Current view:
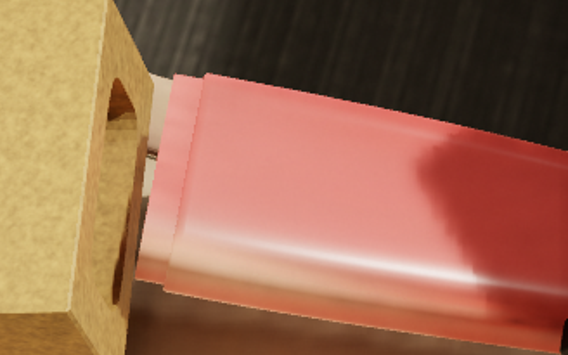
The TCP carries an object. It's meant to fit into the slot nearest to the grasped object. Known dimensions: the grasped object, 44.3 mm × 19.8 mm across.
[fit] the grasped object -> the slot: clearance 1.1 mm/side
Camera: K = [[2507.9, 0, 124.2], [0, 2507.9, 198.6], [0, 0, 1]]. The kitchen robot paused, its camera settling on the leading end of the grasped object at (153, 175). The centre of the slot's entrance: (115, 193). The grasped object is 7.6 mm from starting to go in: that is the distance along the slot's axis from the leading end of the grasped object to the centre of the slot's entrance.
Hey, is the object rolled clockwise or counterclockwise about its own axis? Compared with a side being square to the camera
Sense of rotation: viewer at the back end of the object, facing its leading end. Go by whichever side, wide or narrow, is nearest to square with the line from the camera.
Clockwise
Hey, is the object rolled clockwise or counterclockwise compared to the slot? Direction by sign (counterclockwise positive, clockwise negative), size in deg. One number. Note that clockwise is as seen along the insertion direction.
0
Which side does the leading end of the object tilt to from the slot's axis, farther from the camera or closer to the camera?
Closer
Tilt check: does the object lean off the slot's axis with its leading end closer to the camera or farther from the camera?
Closer
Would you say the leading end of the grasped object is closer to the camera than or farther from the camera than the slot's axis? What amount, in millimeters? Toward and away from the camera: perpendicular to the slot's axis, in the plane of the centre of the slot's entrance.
1.5 mm farther
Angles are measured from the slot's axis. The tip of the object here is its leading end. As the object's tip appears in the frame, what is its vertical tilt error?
Tip tilted up
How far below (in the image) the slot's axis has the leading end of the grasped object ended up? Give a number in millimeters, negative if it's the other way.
-3.5
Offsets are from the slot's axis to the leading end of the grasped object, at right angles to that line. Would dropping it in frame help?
Yes
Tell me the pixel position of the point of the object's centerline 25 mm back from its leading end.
(275, 198)
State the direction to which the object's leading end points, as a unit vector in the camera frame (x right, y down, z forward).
[-0.98, -0.19, 0.00]
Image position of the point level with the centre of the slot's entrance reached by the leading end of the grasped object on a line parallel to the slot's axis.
(116, 176)
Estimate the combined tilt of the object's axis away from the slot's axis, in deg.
20
